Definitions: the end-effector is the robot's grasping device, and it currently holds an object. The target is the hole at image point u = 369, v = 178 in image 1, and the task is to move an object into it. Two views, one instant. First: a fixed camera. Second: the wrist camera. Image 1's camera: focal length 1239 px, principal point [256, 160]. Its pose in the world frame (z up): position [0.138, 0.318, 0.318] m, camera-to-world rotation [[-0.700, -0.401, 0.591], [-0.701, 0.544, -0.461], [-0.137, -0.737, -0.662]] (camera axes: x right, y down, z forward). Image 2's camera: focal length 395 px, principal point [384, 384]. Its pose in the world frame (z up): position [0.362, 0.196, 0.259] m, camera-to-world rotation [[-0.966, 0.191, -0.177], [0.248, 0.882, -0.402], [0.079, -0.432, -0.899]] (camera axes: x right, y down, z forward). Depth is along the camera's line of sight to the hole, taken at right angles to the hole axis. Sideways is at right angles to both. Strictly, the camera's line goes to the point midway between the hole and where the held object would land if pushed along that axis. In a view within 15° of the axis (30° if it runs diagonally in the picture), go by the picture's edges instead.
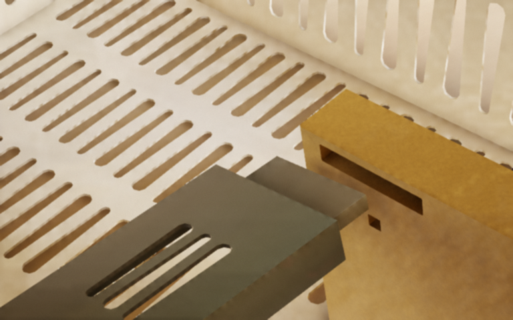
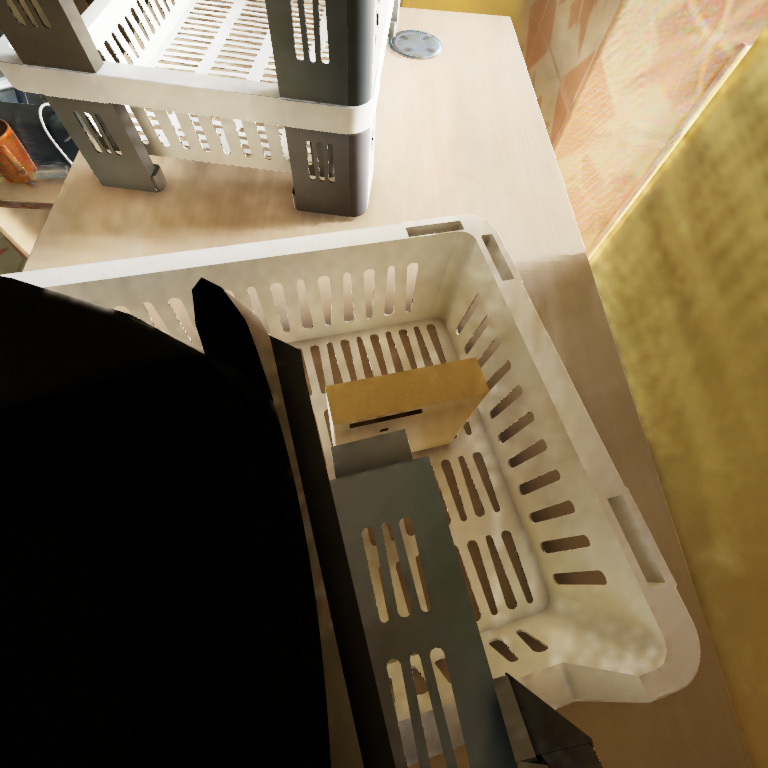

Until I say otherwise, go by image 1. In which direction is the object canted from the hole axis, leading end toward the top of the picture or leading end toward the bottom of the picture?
Down
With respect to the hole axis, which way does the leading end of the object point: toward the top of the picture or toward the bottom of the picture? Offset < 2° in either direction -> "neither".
Down
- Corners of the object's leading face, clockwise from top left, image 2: [330, 447], [405, 428], [405, 432], [332, 450]
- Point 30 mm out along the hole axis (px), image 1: [299, 237]
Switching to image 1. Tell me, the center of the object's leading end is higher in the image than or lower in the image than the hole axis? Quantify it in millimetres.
8 mm higher
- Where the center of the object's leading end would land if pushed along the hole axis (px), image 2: [364, 424]
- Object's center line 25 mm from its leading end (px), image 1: [259, 225]
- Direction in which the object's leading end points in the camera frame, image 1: [0.73, -0.49, 0.48]
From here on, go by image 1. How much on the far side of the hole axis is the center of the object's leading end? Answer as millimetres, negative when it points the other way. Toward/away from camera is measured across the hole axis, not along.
8
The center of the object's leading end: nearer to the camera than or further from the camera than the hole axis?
Further
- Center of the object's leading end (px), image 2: [368, 439]
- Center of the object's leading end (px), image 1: [321, 182]
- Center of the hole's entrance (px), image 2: [387, 418]
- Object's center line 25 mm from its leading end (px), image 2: [379, 488]
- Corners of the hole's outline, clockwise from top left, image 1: [319, 143], [422, 198], [423, 215], [321, 160]
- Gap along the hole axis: 9 mm
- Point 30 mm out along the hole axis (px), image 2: [402, 474]
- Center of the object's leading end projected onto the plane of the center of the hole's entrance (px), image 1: [340, 166]
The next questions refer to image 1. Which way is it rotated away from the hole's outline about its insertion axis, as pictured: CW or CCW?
CCW
